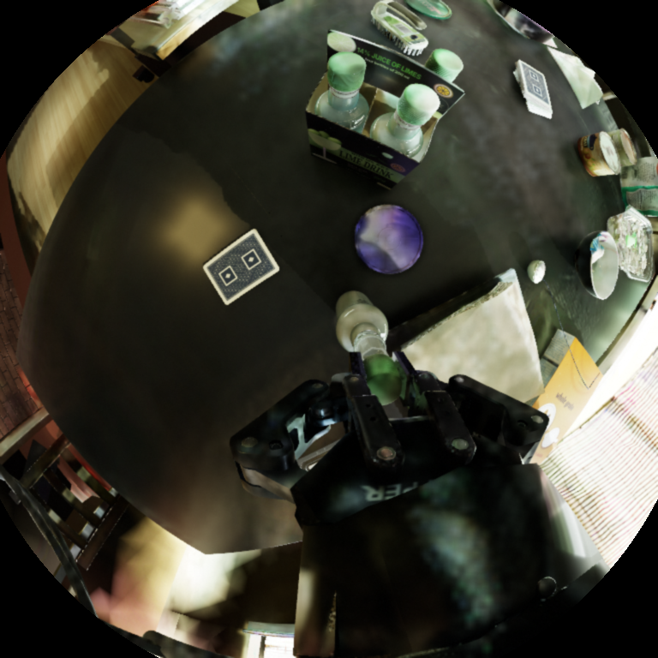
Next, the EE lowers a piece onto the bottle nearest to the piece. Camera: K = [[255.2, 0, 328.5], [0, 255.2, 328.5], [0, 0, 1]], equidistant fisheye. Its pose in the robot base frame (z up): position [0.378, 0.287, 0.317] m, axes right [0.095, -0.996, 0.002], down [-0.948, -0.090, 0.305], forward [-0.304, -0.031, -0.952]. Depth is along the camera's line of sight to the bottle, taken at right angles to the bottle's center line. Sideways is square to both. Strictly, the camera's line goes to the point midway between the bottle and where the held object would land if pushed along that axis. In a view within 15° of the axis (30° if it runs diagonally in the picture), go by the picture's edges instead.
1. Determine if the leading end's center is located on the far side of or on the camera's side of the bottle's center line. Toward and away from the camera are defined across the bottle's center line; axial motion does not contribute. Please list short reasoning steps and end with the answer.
Leading end at (377, 369), bottle at (374, 360)
Gap along the axis ≈ 4.6 mm
Pushed straight on, it lands at (376, 366)
Its miss has a component of 6.1 px away from the camera
Scale that way ≈ 1.3 px/mm
Offset = 6.1 / 1.3 = 4.7 mm
So: far side
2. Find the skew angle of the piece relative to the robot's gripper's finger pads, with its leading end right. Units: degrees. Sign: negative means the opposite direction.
0
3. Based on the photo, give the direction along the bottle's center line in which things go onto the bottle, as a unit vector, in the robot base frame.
[0.00, 0.00, -1.00]
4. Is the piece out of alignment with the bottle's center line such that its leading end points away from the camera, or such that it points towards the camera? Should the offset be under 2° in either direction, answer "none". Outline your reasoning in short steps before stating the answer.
If it were straight, the piece would be seen about 29° from end-on
It's seen about 34° from end-on
Its rear end leans 34 - 29 = 5° away from the camera, so its leading end points towards the camera
So: towards
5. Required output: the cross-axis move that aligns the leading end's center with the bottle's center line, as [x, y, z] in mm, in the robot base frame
[4.4, 1.8, 0.0]
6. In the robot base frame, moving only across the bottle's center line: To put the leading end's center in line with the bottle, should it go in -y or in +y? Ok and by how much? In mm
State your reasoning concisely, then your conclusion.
Move right ≈ 0.6 mm, along [0.48, -0.88, 0.00]
Move away from the camera ≈ -4.7 mm, along [-0.88, -0.48, 0.00]
y: 0.6 × -0.88 + -4.7 × -0.48 = 1.7 mm
So: 1.7 mm +y
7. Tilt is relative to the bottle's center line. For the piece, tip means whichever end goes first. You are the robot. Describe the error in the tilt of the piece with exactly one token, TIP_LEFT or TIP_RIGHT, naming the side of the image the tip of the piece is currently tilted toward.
TIP_RIGHT
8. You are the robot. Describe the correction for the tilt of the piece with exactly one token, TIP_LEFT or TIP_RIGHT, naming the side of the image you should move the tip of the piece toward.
TIP_LEFT
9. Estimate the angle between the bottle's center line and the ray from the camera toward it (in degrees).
27
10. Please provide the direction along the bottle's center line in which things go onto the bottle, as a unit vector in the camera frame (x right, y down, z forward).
[0.00, -0.31, 0.95]
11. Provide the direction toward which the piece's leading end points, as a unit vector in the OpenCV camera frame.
[0.02, -0.41, 0.91]
